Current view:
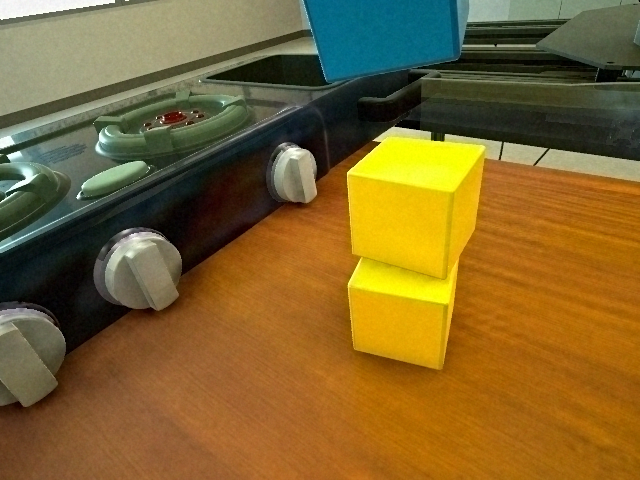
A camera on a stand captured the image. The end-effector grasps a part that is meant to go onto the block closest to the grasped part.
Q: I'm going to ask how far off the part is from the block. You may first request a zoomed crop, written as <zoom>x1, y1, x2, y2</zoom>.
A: <zoom>240, 0, 550, 310</zoom>
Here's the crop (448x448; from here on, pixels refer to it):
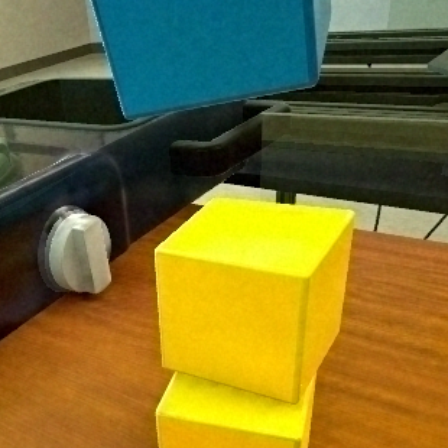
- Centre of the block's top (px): x=255, y=229
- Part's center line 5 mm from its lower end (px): x=225, y=36
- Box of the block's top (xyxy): [149, 195, 357, 275]
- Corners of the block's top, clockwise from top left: x=149, y=250, x=213, y=195, x=357, y=209, x=312, y=275
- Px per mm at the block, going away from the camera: 2.1
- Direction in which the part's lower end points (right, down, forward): [0.30, 0.70, 0.65]
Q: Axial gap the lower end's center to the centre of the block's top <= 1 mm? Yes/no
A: No
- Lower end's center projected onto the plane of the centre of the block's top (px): x=230, y=233
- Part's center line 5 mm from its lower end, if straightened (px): x=230, y=34
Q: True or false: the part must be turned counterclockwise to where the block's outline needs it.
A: False
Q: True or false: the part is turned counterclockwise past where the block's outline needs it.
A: True
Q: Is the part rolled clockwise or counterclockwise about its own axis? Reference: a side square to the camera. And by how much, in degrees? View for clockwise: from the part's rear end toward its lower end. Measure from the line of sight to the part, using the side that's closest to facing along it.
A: Clockwise, 14°
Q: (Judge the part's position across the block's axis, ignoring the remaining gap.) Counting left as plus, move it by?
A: -4.6 mm
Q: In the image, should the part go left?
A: No
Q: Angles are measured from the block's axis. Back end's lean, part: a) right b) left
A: b
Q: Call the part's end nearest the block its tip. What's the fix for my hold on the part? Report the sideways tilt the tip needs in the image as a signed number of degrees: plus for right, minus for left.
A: -9°
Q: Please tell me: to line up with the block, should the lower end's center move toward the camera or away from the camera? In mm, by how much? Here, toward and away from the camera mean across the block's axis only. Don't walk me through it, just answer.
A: Away, 1.9 mm
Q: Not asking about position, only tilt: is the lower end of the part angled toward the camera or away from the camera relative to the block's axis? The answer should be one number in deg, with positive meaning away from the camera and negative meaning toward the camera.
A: 9
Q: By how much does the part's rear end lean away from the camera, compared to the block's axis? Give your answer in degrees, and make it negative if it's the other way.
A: -9
